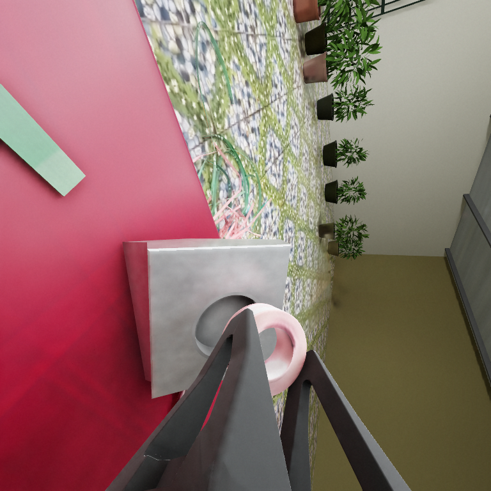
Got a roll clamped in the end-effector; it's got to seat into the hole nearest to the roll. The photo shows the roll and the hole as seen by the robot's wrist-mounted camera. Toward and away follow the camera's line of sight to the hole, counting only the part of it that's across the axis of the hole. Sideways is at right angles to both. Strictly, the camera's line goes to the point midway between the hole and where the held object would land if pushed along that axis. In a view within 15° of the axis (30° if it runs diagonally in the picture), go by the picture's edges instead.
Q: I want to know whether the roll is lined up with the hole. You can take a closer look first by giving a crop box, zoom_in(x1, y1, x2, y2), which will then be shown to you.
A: zoom_in(150, 240, 300, 390)
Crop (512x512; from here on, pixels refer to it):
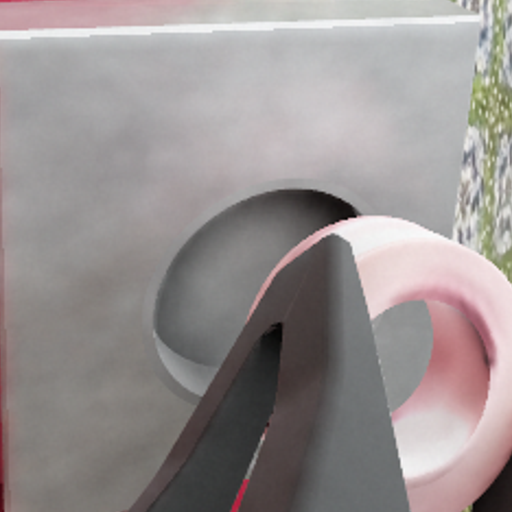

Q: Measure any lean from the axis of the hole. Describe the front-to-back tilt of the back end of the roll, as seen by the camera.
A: Leaning toward the camera
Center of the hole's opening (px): [274, 299]
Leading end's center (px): [365, 345]
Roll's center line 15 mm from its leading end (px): [404, 379]
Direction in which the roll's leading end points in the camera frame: [-0.36, 0.03, 0.93]
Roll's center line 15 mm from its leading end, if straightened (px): [406, 405]
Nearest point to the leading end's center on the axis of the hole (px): [315, 369]
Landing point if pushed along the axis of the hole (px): [319, 279]
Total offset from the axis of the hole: 9 mm
